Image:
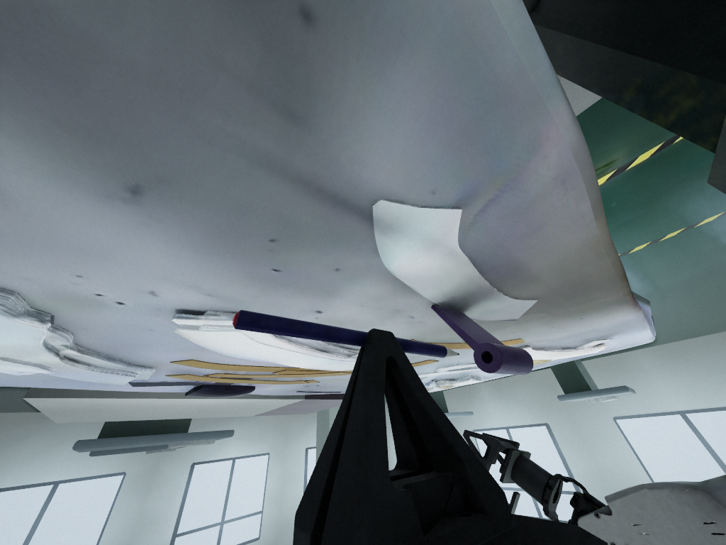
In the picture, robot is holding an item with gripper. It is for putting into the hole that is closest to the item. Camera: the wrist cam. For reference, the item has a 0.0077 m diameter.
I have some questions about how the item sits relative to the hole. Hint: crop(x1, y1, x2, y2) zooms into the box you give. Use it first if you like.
crop(410, 300, 510, 400)
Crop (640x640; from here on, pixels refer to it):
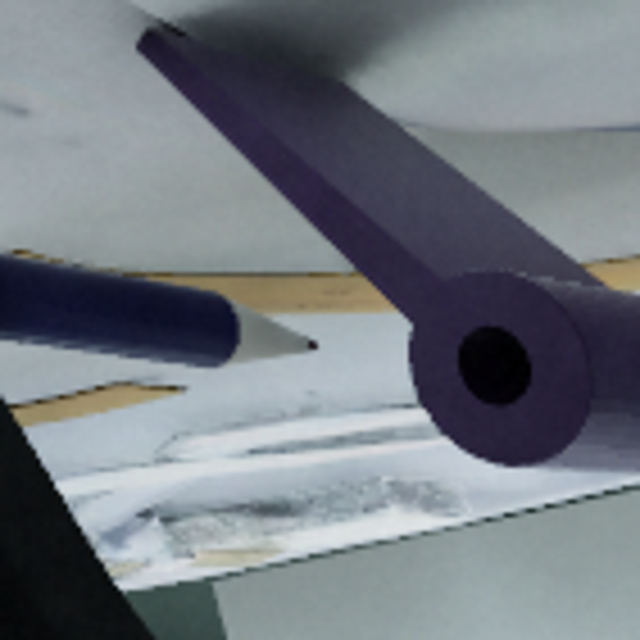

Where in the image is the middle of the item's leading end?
[317, 346]

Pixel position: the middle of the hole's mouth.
[493, 365]

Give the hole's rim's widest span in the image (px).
83

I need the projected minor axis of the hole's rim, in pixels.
69

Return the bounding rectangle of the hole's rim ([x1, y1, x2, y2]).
[458, 326, 530, 406]

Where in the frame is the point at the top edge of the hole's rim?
[491, 325]

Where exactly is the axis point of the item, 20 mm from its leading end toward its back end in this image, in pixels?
[193, 326]

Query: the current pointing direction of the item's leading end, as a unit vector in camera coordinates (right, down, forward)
[0.84, 0.27, 0.48]

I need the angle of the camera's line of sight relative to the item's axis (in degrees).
35

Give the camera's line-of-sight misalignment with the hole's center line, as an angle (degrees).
31

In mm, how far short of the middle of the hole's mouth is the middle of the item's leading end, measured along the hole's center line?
28.9 mm

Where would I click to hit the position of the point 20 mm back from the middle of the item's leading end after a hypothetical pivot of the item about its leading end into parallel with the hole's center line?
[191, 331]

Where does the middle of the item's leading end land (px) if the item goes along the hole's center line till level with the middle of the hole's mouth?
[474, 364]

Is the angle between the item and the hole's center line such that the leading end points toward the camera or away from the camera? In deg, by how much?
1° away

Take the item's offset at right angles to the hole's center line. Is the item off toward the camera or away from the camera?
away from the camera
